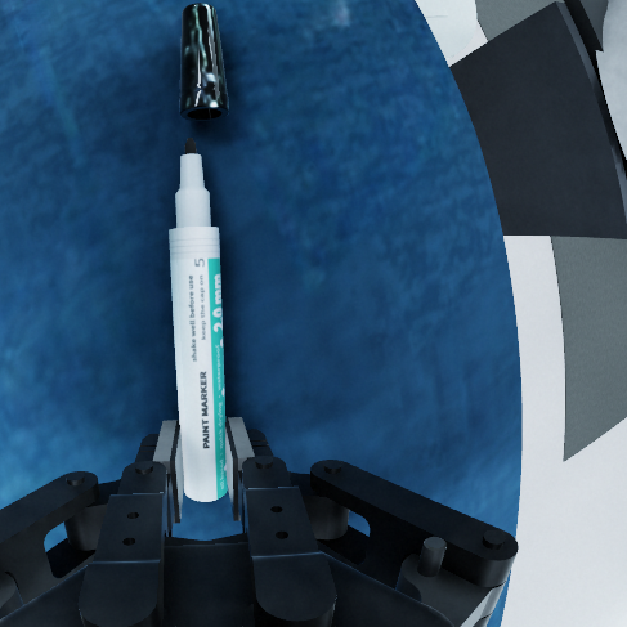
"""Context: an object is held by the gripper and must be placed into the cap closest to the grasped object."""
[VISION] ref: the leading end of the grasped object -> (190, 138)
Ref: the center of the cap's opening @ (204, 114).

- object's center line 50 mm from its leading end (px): (196, 284)
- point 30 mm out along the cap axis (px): (208, 199)
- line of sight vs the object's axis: 73 degrees
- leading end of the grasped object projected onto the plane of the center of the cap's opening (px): (189, 116)
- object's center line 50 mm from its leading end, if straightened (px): (197, 283)

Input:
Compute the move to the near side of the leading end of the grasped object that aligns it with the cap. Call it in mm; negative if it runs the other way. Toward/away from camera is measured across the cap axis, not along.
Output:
2

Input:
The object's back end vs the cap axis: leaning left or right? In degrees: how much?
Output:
0 degrees

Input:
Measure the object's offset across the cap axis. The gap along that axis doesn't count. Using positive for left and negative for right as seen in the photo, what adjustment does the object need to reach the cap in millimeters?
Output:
-5 mm

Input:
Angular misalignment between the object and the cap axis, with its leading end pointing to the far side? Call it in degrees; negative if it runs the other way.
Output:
1
